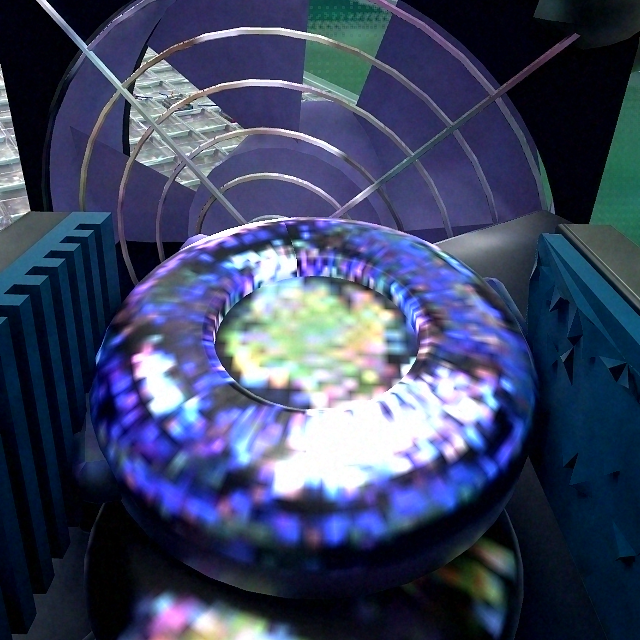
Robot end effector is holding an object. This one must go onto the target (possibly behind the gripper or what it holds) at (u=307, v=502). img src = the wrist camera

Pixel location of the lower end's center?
(314, 403)
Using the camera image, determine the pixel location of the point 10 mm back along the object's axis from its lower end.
(316, 339)
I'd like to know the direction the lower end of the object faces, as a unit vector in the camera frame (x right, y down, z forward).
[-0.02, 0.71, 0.70]
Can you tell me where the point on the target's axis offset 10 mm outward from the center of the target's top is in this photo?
(310, 429)
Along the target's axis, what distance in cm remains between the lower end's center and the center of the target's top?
0.49 cm
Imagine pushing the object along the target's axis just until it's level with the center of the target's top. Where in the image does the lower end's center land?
(313, 436)
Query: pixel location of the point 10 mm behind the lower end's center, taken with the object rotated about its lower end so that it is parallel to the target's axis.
(318, 327)
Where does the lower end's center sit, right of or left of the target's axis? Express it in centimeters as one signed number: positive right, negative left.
0.03
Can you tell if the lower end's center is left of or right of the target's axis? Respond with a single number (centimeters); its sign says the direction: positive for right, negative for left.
0.03
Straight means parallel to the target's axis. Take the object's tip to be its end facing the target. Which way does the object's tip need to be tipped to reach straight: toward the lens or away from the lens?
Toward the lens, by 11°.
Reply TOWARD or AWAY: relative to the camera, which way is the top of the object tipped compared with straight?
TOWARD
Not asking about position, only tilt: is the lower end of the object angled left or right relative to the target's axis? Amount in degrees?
Right, 1°
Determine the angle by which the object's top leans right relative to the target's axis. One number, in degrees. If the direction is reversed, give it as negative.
-1
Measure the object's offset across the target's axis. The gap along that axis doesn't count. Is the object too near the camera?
No
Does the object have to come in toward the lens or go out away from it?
in
